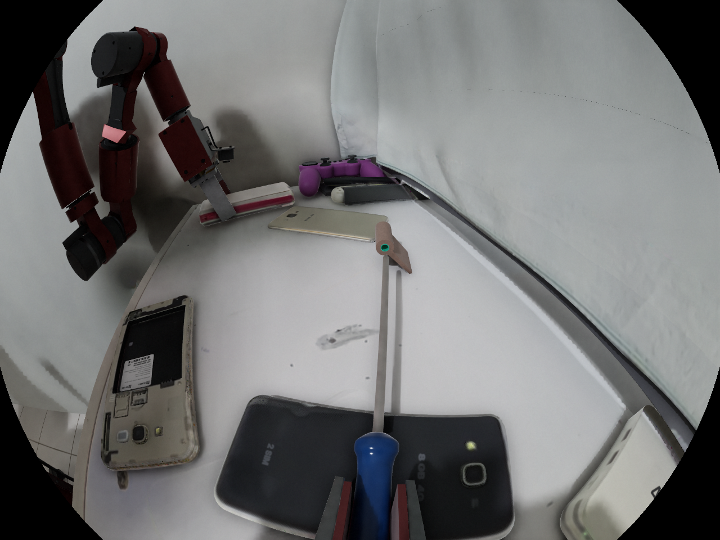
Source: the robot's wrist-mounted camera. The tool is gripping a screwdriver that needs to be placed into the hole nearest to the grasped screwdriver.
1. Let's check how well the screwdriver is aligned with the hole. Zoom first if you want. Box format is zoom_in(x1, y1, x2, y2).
zoom_in(330, 210, 430, 310)
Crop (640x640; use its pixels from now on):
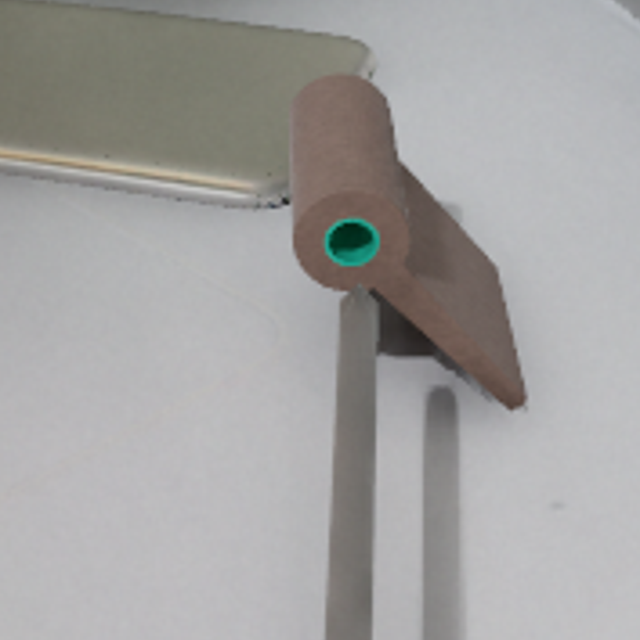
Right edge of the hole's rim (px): [375, 240]

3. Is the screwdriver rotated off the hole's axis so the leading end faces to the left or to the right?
Right

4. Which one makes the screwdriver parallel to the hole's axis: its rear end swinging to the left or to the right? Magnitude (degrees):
Right, 4°
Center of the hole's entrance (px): [351, 242]
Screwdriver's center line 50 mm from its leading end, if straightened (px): [381, 533]
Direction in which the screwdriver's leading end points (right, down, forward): [0.09, -0.61, 0.78]
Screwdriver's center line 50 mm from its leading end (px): [351, 553]
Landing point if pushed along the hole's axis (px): [354, 238]

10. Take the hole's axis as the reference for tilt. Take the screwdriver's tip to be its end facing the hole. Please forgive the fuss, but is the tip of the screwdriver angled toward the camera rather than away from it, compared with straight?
Yes

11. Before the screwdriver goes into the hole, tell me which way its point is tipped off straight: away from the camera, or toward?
Toward
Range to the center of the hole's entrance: 22.3 cm
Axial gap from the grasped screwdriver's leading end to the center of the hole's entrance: 12 mm
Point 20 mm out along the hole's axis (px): [359, 321]
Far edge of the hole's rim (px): [353, 262]
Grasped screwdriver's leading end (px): [358, 284]
